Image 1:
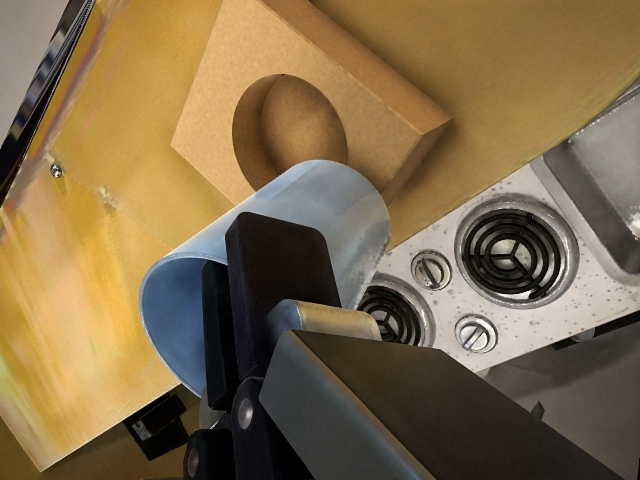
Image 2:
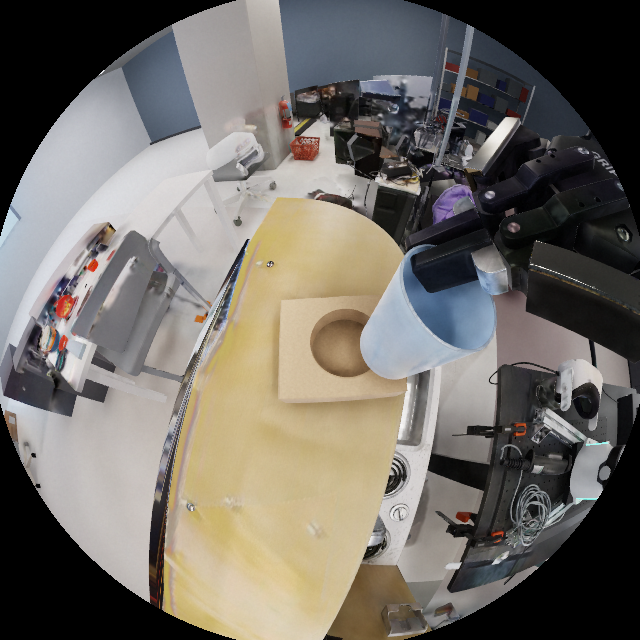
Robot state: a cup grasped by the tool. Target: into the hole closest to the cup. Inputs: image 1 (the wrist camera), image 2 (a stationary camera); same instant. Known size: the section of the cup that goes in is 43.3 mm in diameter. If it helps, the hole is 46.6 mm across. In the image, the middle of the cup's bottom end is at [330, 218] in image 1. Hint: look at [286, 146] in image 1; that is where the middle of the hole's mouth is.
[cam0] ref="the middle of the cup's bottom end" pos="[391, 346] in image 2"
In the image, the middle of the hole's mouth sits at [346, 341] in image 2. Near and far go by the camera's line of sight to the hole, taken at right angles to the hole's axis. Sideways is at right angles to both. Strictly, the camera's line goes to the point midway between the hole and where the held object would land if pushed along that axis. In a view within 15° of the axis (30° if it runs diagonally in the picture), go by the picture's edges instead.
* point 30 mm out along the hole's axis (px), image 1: [227, 170]
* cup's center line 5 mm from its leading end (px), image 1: [324, 225]
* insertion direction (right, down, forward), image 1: [0.52, -0.36, 0.77]
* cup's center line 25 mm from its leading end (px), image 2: [409, 331]
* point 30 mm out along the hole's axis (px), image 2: [350, 320]
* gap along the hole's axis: 4.0 mm
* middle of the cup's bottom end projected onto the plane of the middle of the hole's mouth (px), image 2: [389, 348]
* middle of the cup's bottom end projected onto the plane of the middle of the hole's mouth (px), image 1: [336, 214]
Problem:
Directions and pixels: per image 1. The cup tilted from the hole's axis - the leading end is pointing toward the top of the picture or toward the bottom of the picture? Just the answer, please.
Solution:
up
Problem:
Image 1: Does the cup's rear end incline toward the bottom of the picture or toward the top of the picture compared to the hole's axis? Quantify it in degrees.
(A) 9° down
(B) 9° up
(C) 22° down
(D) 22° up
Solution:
A
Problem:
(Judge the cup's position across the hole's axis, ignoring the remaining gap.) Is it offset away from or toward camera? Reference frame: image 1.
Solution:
Toward
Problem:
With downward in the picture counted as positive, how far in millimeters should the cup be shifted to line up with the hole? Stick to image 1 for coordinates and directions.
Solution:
-27.5 mm
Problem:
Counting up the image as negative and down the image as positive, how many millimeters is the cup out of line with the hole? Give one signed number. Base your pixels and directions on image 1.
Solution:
+27.5 mm
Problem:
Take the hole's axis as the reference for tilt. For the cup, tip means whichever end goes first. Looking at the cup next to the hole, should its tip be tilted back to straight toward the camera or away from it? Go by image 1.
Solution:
Its tip should be tilted back toward the camera.
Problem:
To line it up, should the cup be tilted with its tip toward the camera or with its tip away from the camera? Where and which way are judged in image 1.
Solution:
Tilt it 3° with its tip toward the camera.
